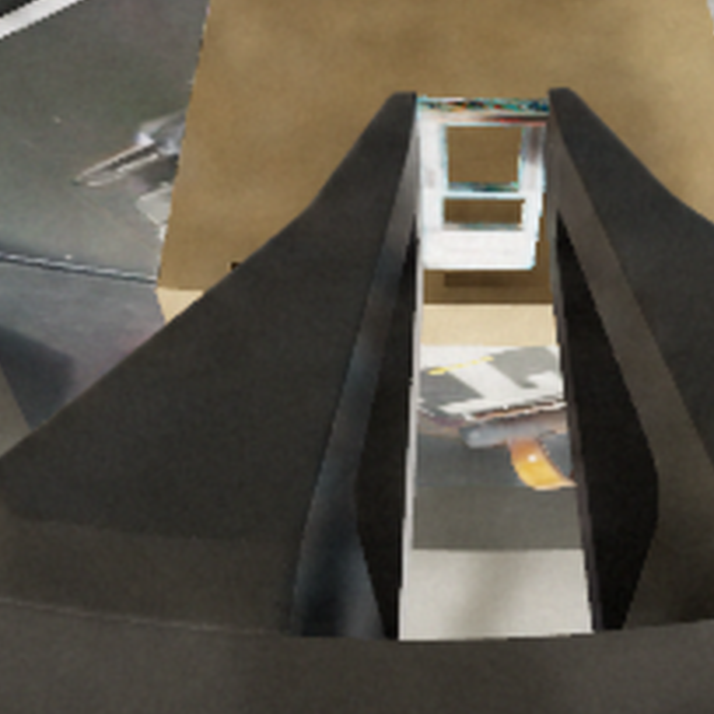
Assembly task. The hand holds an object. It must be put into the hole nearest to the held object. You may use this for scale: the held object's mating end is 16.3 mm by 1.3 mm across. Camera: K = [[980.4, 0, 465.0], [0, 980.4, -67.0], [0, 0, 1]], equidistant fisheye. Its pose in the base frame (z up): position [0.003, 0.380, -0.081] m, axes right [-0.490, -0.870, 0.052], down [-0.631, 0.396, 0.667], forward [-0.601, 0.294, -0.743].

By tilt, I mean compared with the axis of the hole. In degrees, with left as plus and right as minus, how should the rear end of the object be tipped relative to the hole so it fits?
-4.5°
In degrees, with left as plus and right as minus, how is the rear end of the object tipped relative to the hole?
+4.5°
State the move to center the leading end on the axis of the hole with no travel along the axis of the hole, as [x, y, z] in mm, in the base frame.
[-3.0, -4.2, -3.8]
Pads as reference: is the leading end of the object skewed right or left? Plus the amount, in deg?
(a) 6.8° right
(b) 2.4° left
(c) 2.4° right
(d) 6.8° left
b
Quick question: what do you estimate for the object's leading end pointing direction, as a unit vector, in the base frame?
[-0.86, 0.52, 0.03]
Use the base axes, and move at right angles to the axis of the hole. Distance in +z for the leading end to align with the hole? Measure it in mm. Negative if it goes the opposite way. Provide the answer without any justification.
-4
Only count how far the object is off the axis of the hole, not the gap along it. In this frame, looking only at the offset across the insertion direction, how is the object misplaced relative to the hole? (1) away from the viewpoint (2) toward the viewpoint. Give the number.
2
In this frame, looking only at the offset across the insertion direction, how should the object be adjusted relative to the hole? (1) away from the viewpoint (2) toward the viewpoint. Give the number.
1
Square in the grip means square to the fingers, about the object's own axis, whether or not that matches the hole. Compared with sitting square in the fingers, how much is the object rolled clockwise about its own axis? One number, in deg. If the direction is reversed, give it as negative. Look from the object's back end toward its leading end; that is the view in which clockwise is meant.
+1.5
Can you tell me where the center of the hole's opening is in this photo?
(499, 280)
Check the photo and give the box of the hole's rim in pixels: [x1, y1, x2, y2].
[443, 272, 554, 288]
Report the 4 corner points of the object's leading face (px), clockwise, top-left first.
(423, 261), (530, 262), (530, 270), (422, 268)
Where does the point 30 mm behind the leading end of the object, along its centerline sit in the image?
(486, 143)
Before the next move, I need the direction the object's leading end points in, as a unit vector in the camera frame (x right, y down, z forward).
[-0.03, 0.76, 0.65]
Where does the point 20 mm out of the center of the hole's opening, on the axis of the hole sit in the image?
(517, 215)
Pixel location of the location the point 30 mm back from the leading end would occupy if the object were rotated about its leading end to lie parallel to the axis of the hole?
(504, 148)
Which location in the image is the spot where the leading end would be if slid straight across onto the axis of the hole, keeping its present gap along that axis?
(509, 244)
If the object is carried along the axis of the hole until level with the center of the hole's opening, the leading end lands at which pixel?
(468, 301)
